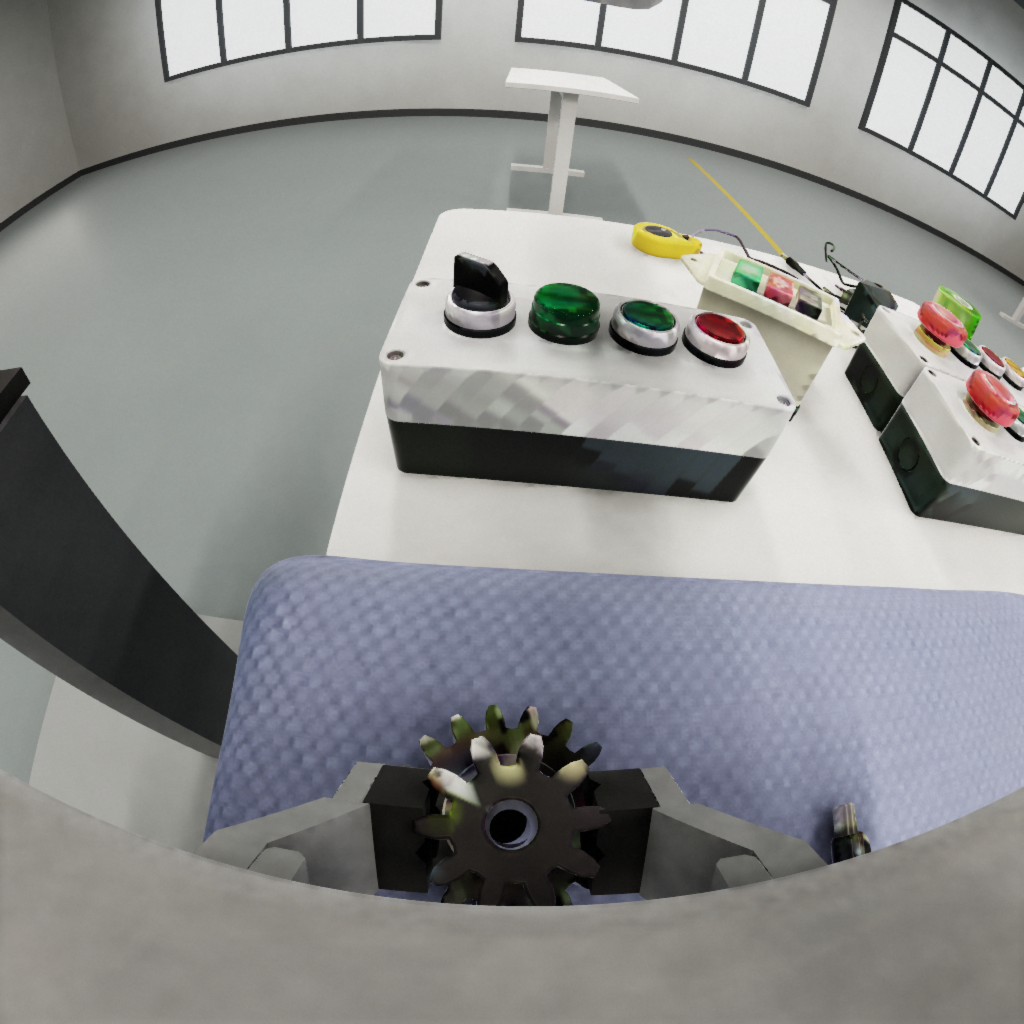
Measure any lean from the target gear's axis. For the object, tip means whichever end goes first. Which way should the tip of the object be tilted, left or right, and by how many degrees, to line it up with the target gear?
Left, 3.6 degrees
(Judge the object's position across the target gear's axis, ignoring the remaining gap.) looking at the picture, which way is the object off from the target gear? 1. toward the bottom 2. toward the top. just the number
1
